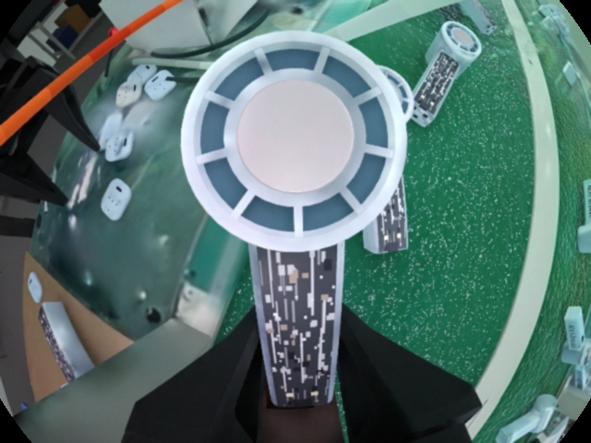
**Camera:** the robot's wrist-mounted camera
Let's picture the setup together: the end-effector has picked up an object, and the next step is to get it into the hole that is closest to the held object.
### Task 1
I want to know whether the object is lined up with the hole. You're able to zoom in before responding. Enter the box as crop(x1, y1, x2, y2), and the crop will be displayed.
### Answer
crop(160, 170, 430, 440)
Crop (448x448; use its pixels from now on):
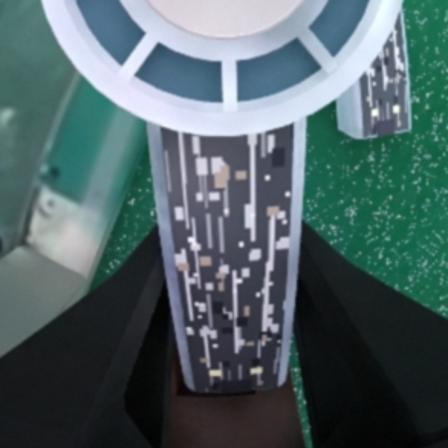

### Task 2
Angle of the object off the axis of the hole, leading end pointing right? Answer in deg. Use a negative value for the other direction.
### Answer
1.5

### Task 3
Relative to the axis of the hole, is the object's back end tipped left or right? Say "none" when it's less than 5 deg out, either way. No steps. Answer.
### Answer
none

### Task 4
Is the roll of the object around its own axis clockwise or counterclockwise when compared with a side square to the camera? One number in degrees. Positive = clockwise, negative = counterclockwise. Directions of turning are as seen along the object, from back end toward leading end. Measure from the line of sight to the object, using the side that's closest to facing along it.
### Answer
-1.2

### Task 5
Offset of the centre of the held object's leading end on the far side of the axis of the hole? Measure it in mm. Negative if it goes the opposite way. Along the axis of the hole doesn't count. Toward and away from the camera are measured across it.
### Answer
-1.8

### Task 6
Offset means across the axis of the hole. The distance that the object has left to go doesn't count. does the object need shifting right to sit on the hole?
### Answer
no

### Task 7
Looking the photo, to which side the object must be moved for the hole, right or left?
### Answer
Left

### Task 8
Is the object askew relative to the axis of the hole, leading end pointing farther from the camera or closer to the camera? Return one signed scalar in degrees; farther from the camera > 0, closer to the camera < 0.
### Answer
1.7

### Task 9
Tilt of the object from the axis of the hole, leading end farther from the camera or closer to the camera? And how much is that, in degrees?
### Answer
Farther, 1.7 deg

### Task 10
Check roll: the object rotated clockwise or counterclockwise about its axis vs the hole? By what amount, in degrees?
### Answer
Clockwise, 0.1 deg

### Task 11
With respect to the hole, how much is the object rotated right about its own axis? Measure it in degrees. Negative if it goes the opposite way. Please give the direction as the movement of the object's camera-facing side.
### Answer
-0.1

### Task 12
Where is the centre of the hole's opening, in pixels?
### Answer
(213, 359)

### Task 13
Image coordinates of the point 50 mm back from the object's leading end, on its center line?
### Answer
(229, 238)

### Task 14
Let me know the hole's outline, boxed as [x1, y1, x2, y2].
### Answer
[160, 324, 268, 396]

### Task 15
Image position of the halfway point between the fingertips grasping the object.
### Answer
(228, 231)

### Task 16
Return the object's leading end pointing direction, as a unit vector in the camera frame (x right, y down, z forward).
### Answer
[0.03, 0.97, 0.24]

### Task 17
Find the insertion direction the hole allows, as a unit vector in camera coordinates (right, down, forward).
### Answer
[0.01, 0.98, 0.22]

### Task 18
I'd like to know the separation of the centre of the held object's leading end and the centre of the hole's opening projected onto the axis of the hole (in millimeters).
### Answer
4.5 mm

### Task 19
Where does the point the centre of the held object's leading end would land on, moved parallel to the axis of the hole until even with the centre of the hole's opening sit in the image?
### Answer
(233, 362)

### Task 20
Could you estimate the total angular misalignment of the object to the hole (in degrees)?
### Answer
2.3 deg
